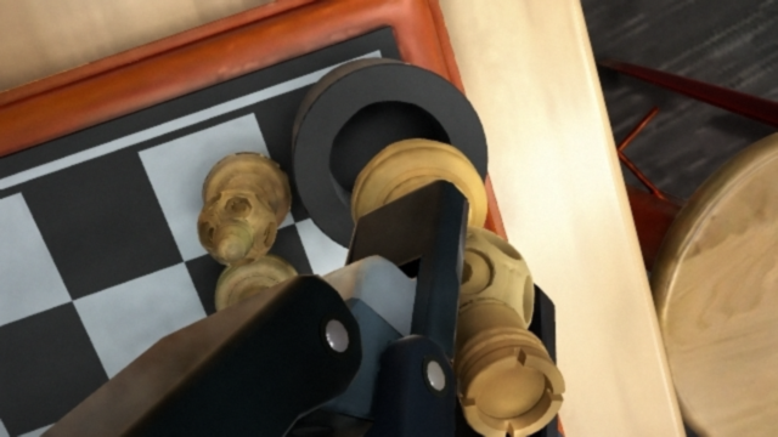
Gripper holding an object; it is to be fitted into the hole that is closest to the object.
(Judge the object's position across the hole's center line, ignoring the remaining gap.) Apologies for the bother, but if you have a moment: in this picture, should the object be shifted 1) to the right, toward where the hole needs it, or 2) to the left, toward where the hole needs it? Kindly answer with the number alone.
2
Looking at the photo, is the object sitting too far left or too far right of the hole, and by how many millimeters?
Too far right, 1.1 mm
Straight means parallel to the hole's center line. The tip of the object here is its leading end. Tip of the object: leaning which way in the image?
Left
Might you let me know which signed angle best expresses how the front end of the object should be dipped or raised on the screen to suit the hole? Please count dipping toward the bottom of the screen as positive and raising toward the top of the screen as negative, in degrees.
+10°
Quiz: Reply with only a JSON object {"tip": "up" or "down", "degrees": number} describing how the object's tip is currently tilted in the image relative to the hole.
{"tip": "up", "degrees": 10}
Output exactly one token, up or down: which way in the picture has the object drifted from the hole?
down
